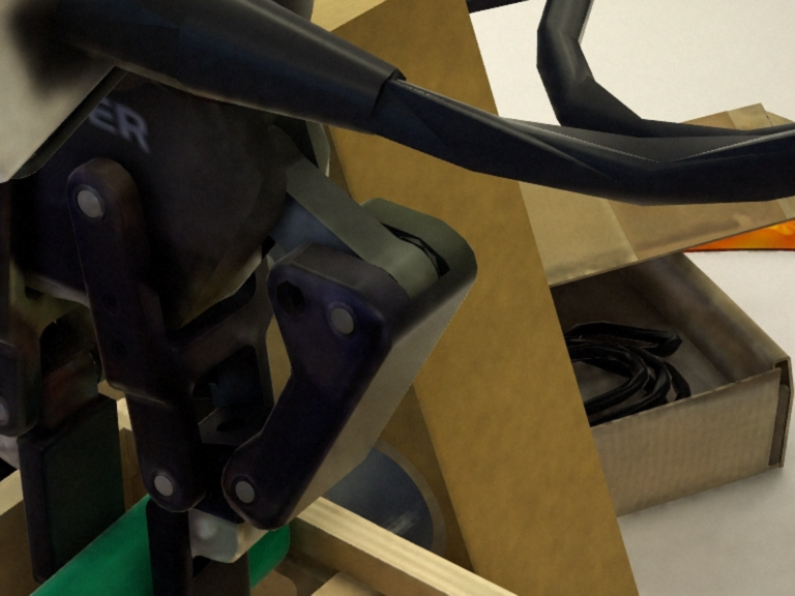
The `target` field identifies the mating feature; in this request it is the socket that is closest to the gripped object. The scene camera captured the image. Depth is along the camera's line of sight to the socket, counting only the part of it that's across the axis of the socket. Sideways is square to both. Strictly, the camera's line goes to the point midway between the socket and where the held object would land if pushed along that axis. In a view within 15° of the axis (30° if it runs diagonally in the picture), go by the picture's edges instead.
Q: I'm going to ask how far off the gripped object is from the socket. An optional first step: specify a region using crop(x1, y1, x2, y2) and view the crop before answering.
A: crop(50, 136, 510, 596)
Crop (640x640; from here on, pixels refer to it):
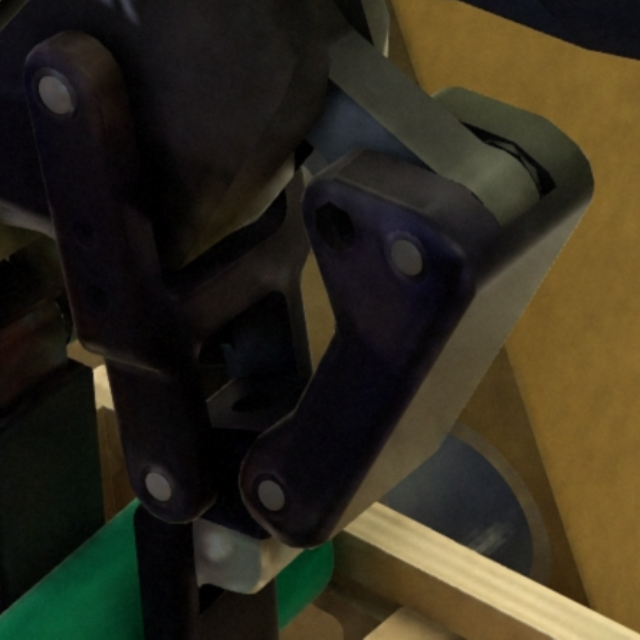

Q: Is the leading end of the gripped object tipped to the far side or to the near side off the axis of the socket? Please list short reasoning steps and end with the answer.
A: If it were straight, the gripped object would be seen about 58° from end-on
It's seen about 55° from end-on
Its rear end leans 58 - 55 = 3° to the near side, so its leading end points to the far side
Answer: far side

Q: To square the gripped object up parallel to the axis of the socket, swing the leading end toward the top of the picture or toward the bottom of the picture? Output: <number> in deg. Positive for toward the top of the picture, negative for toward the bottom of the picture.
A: -4

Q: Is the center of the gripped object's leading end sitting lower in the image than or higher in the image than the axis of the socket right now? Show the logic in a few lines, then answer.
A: Leading end at [260, 517], socket at [455, 512]
Gap along the axis ≈ 33.0 mm
Pushed straight in, it lands at [400, 408]
Its miss has a component of 115.6 px toward the top of the picture
Scale that way ≈ 6.26 px/mm
Offset = 115.6 / 6.26 = 18.5 mm
Answer: higher

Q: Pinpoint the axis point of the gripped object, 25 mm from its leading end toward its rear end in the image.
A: [154, 615]

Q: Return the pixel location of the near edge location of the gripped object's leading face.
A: [303, 480]

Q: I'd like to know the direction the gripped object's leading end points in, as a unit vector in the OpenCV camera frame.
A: [0.55, -0.48, 0.68]

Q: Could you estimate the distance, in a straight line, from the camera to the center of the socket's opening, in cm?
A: 40.9 cm

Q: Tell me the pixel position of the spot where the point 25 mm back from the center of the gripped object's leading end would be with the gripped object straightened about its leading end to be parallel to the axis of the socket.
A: [144, 608]
